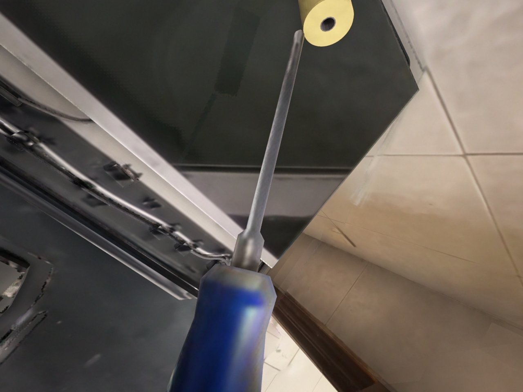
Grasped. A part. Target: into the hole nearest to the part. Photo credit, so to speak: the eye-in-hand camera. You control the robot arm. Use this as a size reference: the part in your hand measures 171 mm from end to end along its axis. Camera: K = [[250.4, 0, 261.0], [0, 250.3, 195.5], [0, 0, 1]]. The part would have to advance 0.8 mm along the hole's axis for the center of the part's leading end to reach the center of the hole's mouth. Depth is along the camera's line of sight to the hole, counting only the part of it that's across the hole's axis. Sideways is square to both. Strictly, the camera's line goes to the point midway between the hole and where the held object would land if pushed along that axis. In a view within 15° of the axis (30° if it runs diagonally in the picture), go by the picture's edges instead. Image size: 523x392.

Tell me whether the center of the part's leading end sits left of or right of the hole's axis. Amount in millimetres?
left, 9.5 mm

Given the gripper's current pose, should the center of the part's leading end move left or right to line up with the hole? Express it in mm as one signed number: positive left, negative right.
-9.5

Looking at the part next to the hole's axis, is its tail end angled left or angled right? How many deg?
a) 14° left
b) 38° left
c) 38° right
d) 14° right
a

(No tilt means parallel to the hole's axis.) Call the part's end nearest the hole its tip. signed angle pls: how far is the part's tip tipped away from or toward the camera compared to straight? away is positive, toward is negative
+6°

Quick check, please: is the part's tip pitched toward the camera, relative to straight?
No
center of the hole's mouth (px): [327, 24]
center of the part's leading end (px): [300, 29]
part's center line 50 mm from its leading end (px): [274, 147]
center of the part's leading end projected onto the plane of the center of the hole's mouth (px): [300, 28]
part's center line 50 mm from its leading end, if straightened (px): [318, 151]
